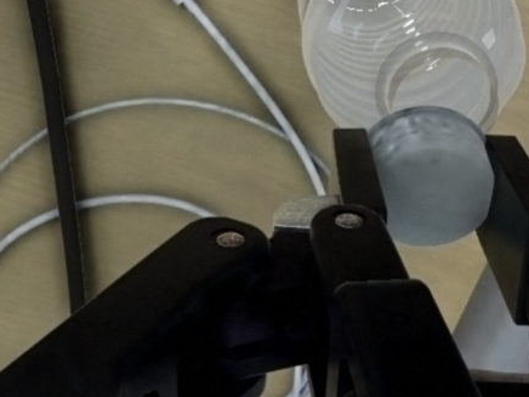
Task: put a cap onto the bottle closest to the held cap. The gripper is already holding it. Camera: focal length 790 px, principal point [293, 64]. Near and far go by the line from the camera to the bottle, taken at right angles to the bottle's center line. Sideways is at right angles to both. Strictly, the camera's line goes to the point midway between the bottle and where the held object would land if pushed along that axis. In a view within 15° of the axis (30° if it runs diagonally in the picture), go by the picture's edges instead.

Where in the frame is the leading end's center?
[421, 162]

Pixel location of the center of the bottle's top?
[438, 96]

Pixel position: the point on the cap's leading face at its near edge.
[395, 111]

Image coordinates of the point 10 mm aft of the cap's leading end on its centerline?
[428, 192]

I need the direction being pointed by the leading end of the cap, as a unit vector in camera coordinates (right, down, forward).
[-0.01, -0.49, 0.87]

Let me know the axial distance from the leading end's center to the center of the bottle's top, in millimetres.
28.7

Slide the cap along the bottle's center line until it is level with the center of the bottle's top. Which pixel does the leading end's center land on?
[401, 111]

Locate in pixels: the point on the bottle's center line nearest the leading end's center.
[465, 146]

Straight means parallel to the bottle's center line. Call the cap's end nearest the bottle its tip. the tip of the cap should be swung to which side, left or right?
left

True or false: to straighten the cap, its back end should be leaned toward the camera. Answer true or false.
true

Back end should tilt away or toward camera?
toward

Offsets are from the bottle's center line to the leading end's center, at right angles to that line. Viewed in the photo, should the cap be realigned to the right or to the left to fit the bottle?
Right

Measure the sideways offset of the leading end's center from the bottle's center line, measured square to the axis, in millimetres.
9.8
